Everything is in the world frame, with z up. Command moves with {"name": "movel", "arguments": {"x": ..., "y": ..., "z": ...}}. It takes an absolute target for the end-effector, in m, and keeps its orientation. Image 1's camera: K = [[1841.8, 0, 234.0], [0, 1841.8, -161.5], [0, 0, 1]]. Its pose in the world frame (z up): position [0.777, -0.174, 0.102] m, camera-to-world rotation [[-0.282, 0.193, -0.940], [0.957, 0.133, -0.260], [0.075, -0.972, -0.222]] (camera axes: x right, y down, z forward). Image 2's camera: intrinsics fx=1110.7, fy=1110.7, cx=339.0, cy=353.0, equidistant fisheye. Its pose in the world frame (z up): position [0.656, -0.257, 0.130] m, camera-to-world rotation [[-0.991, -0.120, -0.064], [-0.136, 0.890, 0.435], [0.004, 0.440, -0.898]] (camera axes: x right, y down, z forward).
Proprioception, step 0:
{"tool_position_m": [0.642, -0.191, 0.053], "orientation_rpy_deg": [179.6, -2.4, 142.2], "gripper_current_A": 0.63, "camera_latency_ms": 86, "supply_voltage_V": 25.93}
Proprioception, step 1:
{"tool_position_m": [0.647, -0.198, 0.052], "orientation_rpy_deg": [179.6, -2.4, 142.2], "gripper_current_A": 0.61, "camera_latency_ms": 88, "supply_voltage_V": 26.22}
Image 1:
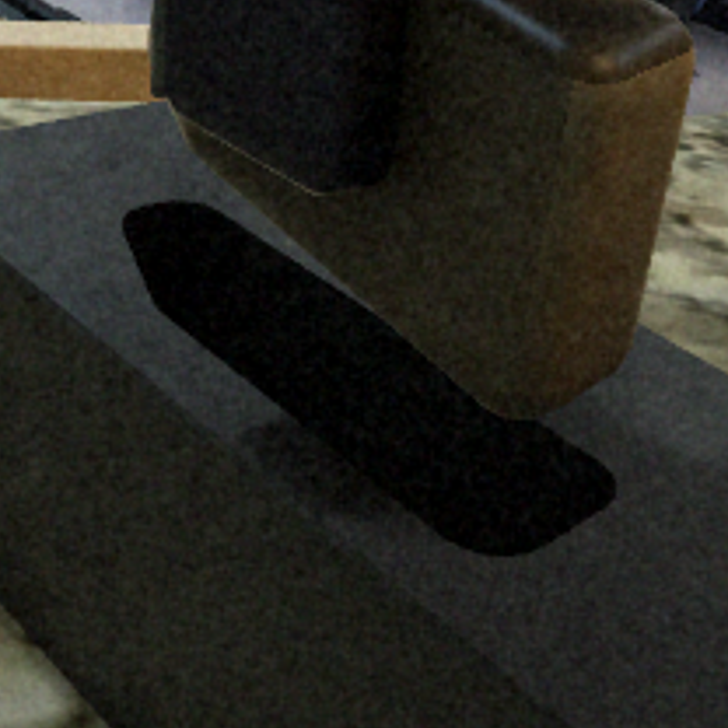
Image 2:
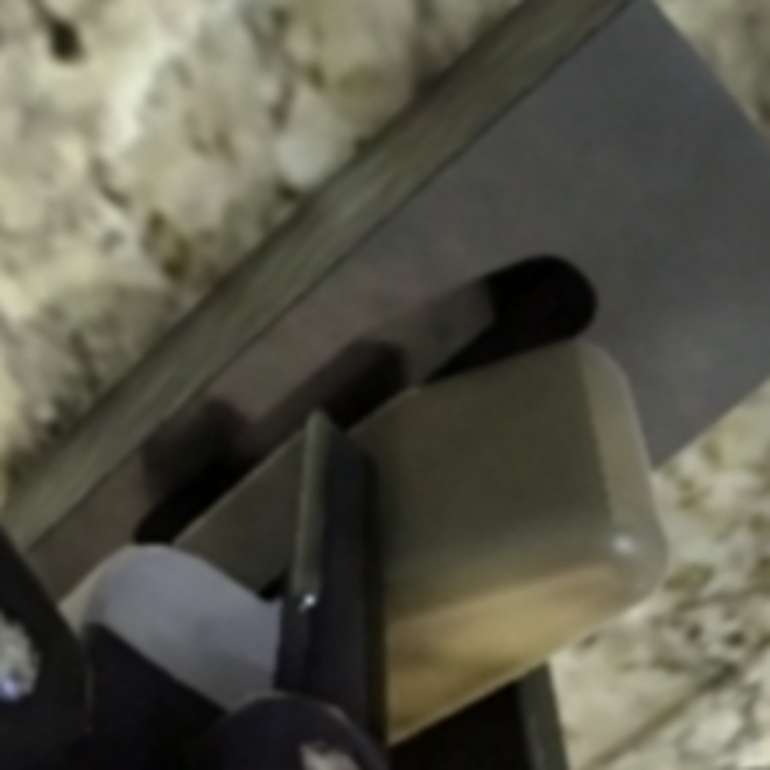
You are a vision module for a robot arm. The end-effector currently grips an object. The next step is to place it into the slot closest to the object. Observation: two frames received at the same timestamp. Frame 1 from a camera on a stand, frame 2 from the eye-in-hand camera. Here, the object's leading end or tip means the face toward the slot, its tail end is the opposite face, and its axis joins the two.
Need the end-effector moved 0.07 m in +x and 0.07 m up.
{"name": "movel", "arguments": {"x": 0.717, "y": -0.198, "z": 0.122}}
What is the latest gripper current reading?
0.61 A
